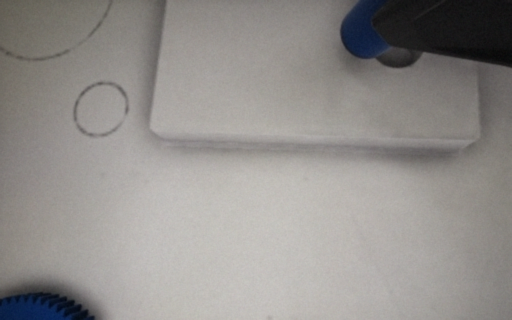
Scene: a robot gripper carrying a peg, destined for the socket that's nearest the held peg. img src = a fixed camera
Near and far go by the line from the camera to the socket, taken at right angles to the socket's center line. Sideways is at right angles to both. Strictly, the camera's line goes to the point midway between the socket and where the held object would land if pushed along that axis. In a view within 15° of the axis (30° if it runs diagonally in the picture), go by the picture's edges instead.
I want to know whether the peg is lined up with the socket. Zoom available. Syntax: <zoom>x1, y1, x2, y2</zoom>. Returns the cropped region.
<zoom>250, 0, 470, 220</zoom>
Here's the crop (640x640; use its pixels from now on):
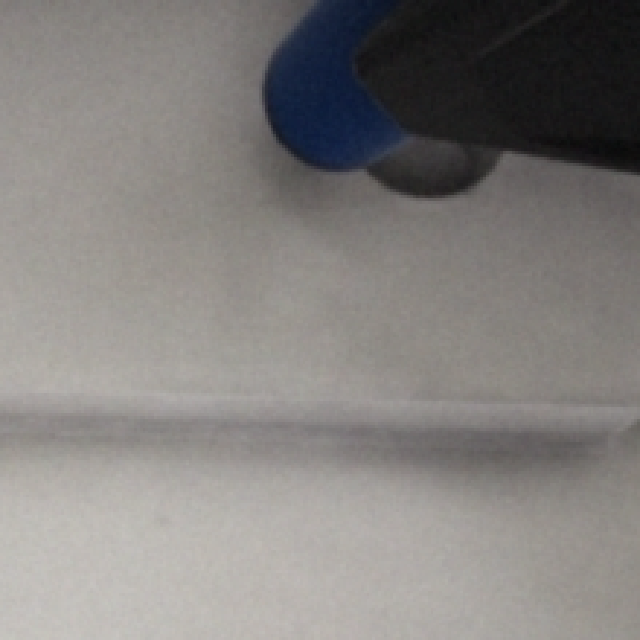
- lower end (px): [336, 96]
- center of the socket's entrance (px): [428, 127]
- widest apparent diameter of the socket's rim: 157 px
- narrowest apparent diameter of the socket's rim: 136 px
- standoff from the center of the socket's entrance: 11 mm
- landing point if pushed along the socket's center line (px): [323, 147]
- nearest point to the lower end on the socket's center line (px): [451, 73]
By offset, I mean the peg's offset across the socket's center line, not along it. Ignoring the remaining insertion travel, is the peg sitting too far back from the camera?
No.
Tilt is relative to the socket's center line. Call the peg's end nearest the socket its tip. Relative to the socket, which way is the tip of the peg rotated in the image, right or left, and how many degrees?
Left, 17 degrees
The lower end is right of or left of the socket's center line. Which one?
left
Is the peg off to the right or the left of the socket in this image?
The left
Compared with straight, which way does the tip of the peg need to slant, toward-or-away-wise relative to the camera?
Toward the camera
